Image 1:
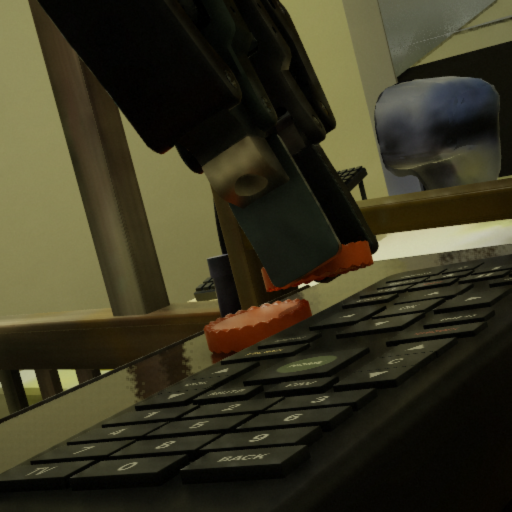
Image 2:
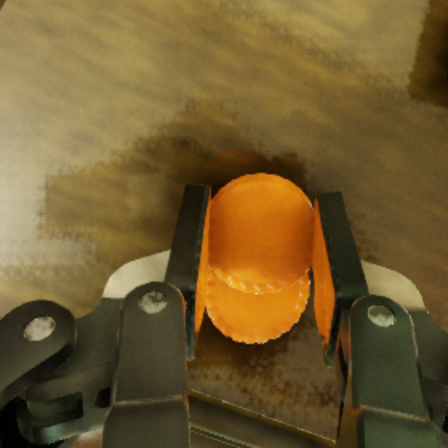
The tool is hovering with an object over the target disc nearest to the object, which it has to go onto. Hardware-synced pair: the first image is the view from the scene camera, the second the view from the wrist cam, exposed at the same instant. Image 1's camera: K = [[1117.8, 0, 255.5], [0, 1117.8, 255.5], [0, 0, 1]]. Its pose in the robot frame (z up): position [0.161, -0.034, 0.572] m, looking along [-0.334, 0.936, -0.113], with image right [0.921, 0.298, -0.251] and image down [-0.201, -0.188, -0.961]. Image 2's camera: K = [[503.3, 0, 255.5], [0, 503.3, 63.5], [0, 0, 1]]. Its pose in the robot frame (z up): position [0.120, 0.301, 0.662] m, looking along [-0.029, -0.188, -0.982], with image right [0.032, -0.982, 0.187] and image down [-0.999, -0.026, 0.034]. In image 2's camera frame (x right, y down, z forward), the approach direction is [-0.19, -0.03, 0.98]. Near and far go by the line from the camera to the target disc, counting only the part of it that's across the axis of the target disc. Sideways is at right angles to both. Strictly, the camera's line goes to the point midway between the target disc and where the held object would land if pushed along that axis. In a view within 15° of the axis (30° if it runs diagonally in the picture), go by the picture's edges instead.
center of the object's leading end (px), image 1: (320, 278)
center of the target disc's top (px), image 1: (255, 314)
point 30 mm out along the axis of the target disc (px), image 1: (229, 215)
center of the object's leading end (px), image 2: (260, 227)
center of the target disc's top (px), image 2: (258, 291)
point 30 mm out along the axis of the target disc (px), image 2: (282, 351)
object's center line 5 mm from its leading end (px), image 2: (260, 235)
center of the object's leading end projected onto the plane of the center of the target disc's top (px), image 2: (256, 220)
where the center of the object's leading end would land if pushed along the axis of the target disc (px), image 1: (325, 299)
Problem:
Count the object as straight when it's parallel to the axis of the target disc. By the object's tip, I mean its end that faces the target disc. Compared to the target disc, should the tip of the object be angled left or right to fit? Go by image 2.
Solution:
Left.
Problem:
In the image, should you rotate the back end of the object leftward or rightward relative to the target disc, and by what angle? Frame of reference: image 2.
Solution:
Rightward, 11°
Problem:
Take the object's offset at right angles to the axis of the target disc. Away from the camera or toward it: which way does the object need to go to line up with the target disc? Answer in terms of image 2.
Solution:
away
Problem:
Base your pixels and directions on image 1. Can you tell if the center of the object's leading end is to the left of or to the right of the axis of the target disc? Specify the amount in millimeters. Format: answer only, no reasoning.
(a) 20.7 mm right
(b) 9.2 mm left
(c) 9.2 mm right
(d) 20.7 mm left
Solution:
a
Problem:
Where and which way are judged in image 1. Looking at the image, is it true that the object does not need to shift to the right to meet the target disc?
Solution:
Yes
